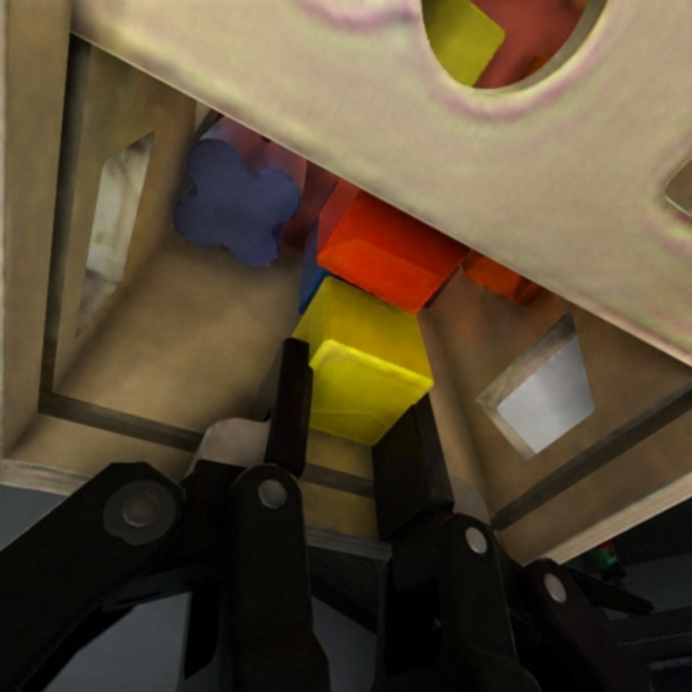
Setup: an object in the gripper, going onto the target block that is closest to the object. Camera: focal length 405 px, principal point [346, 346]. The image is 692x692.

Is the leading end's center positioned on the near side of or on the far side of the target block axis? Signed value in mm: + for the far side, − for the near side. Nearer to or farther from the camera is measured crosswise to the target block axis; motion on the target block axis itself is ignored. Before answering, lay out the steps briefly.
Leading end at [349, 331], target block at [356, 298]
Gap along the axis ≈ 14.1 mm
Pushed straight on, it lands at [348, 305]
Its miss has a component of 5.9 px to the far side
Scale that way ≈ 2.57 px/mm
Offset = 5.9 / 2.57 = 2.3 mm
Answer: 2.3
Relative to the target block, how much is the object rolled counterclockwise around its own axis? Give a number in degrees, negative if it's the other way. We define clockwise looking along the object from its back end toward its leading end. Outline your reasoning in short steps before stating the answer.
Across its leading end, its midline runs from [303, 312] to [391, 348]
Matched to the target block, that would run from [304, 312] to [391, 349]
So it's rolled about 1° counterclockwise
Answer: 1
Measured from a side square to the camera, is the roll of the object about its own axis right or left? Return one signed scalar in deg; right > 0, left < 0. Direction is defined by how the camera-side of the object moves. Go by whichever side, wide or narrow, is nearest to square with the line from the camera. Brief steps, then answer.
Across its leading end, its midline runs from [303, 312] to [391, 348]
Square to the camera, that would run from [299, 333] to [399, 329]
So it's rolled about 31° right
Answer: 31
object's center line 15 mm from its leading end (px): [351, 366]
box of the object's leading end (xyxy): [283, 272, 419, 378]
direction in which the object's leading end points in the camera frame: [-0.02, -0.66, 0.75]
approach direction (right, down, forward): [-0.03, -0.63, 0.77]
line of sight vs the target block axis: 33°
